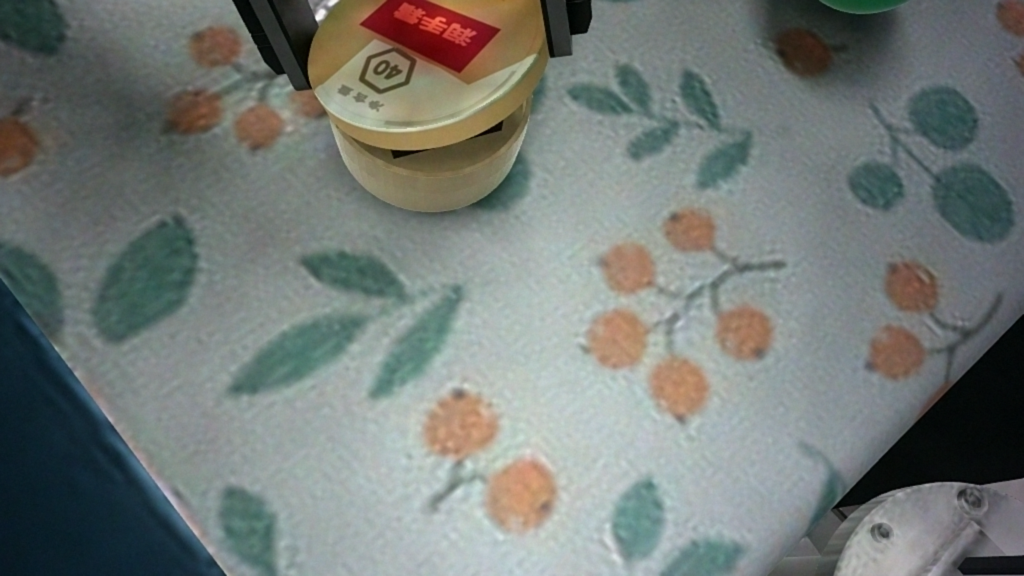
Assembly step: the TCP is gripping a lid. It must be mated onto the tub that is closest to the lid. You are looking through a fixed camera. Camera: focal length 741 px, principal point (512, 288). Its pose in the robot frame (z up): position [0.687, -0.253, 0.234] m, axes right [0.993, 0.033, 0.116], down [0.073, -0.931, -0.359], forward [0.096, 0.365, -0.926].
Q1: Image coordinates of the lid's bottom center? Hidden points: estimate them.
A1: (433, 59)
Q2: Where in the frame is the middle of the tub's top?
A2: (430, 86)
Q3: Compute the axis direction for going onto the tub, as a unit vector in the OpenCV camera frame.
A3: [-0.12, 0.36, 0.93]
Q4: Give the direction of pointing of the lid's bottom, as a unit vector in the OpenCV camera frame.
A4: [0.18, 0.50, 0.85]
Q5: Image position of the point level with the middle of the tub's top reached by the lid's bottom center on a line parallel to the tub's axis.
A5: (432, 85)
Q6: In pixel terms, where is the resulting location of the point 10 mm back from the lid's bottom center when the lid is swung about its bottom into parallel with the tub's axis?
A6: (434, 37)
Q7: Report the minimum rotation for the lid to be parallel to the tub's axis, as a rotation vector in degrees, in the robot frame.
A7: [9, 17, 0]
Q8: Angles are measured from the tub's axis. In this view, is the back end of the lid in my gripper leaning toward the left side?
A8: Yes
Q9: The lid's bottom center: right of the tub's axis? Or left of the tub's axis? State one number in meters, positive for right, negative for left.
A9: 0.0008
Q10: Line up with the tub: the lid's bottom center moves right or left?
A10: Left
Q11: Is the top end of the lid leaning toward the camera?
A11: No
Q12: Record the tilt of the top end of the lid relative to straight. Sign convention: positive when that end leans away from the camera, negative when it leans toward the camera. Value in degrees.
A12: 10°
